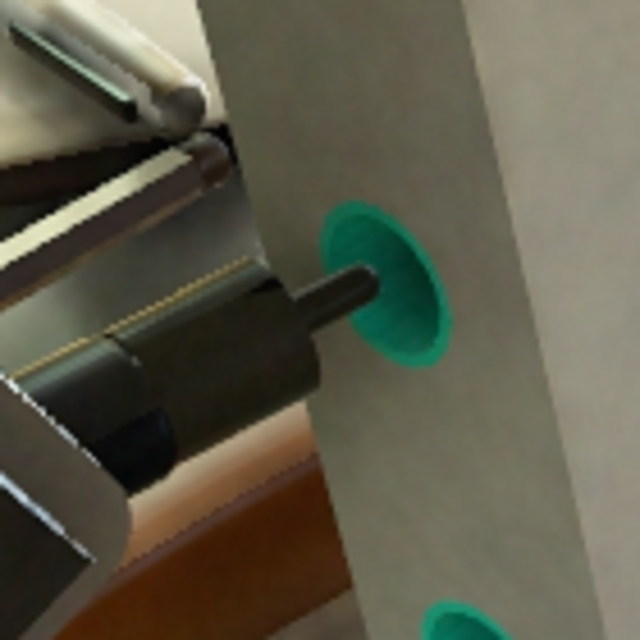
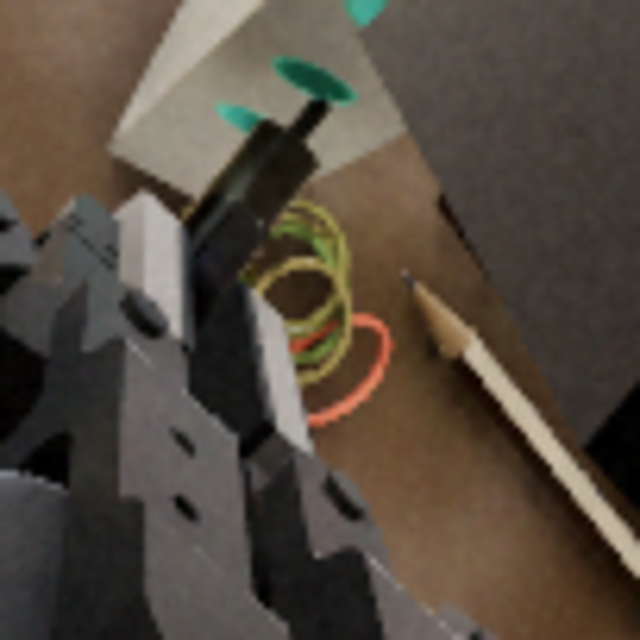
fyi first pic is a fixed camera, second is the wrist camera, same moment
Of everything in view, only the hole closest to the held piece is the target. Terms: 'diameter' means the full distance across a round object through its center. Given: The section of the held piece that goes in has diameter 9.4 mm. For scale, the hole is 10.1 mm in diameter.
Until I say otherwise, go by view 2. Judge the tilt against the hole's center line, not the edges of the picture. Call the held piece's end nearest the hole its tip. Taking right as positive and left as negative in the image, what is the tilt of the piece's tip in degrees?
13°
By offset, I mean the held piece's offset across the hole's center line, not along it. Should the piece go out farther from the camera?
Yes
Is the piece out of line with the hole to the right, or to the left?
right
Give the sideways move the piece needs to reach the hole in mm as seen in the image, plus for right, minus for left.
-2.3 mm
